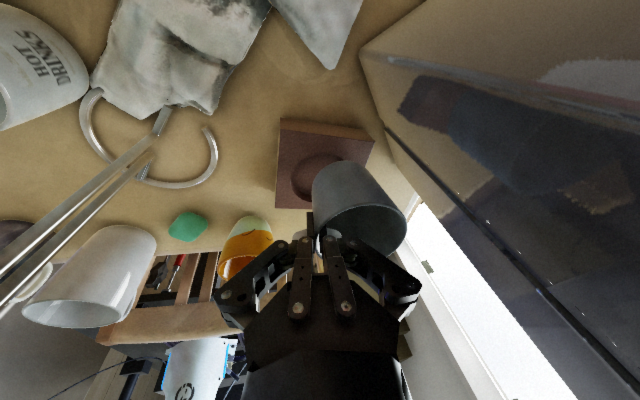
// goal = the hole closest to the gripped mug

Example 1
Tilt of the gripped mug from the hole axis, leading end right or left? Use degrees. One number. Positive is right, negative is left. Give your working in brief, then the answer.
Leading end at (341, 187)
50 mm back along its center line: (350, 213)
If it were straight, that would be at (353, 215)
The difference has a component of 1.5 px left
At about 0.92 px/mm, that's 1.5 / 0.92 = 1.6 mm
Its rear end leans asin(1.6 / 50) = 2° that way, so its leading end points right
Answer: +2
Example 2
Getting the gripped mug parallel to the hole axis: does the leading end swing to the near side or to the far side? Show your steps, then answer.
If it were straight, the gripped mug would be seen about 41° from end-on
It's seen about 36° from end-on
Its rear end leans 41 - 36 = 5° to the near side, so its leading end points to the far side
Answer: near side
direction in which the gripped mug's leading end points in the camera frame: [-0.11, -0.60, 0.79]
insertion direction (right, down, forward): [-0.17, -0.65, 0.74]
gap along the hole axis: 29.0 mm
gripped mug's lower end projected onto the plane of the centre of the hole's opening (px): (336, 175)
